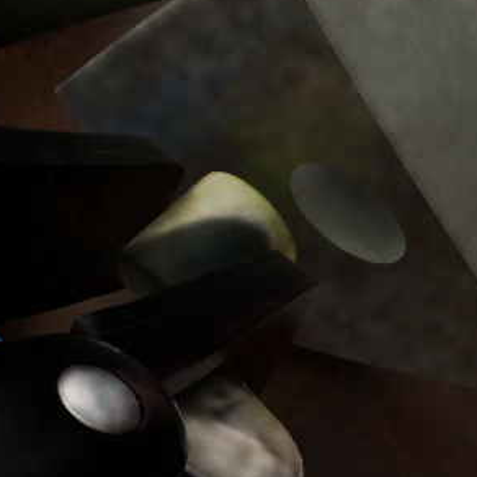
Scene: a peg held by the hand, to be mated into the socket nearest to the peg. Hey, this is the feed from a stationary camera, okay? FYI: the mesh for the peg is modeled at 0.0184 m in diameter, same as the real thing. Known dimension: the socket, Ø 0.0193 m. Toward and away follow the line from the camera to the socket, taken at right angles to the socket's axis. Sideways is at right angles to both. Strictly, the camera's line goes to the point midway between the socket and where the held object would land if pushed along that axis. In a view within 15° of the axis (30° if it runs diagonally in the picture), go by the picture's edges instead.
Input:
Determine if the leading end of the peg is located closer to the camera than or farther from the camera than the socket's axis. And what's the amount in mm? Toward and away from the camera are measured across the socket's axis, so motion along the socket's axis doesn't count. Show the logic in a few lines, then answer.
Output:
Leading end at [251, 220], socket at [345, 216]
Gap along the axis ≈ 6.6 mm
Pushed straight in, it lands at [277, 190]
Its miss has a component of 25.3 px farther from the camera
Scale that way ≈ 3.05 px/mm
Offset = 25.3 / 3.05 = 8.3 mm
So: 8.3 mm farther
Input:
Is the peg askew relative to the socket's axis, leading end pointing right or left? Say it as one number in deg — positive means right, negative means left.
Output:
4
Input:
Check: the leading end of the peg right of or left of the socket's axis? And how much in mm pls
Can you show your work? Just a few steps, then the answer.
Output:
Leading end at [251, 220], socket at [345, 216]
Gap along the axis ≈ 6.6 mm
Pushed straight in, it lands at [277, 190]
Its miss has a component of 68.3 px left
Scale that way ≈ 6.89 px/mm
Offset = 68.3 / 6.89 = 9.9 mm
So: 9.9 mm left
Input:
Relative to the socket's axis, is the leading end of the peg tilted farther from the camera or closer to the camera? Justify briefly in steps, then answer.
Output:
Leading end at [251, 220]
10 mm back along its center line: [206, 265]
If it were straight, that would be at [209, 270]
The difference has a component of 1.7 px closer to the camera
At about 1.92 px/mm, that's 1.7 / 1.92 = 0.9 mm
Its rear end leans asin(0.9 / 10) = 5° that way, so its leading end points farther from the camera
So: farther
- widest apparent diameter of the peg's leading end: 127 px
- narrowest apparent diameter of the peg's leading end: 55 px
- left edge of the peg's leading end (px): [208, 175]
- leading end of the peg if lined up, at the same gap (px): [319, 250]
